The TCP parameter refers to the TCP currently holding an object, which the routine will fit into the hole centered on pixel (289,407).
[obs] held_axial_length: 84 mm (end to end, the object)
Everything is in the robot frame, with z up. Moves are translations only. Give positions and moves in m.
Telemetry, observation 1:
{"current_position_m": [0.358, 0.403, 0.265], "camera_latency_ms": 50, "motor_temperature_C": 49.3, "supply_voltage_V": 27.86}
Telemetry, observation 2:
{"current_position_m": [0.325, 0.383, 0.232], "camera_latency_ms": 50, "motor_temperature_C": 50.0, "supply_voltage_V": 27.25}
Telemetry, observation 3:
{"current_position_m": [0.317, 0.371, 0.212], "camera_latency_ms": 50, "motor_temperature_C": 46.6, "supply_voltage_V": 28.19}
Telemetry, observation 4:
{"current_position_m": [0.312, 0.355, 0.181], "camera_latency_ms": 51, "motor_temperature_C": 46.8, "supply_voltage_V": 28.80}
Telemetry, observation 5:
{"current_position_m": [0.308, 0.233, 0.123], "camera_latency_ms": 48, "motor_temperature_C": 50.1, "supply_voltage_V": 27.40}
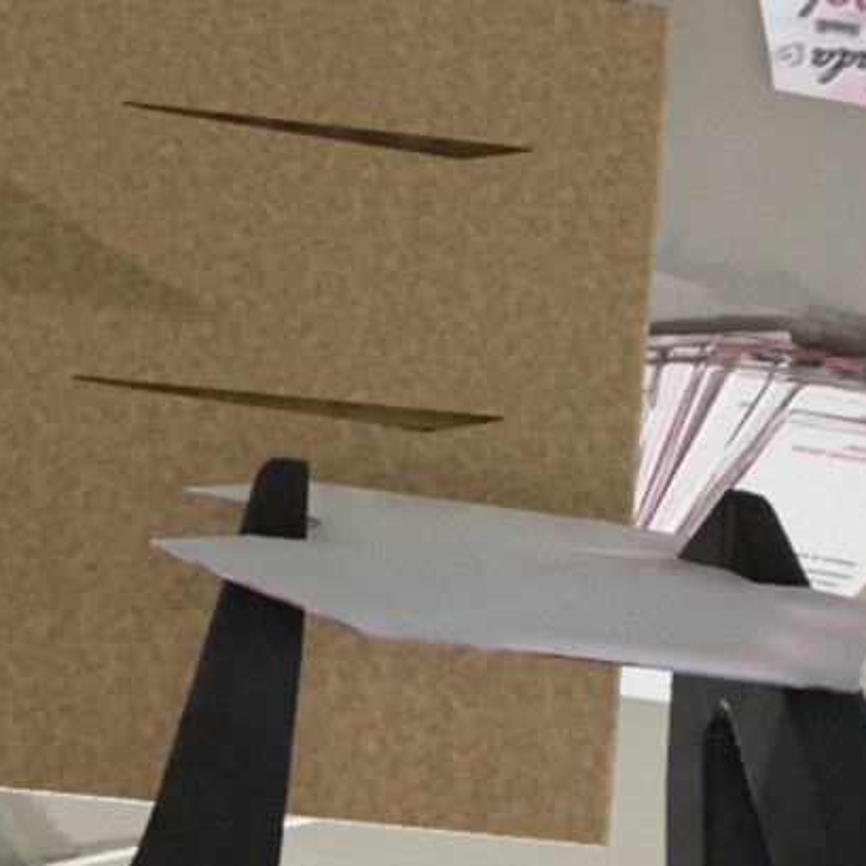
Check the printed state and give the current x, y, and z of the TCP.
[0.308, 0.233, 0.123]

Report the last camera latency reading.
48 ms

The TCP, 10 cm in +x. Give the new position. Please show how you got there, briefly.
Now at [0.308, 0.233, 0.123]
Move by [0.100, 0.000, 0.000]
x: 0.308 + 0.100 = 0.408
y: 0.233 + 0.000 = 0.233
z: 0.123 + 0.000 = 0.123
So: [0.408, 0.233, 0.123]
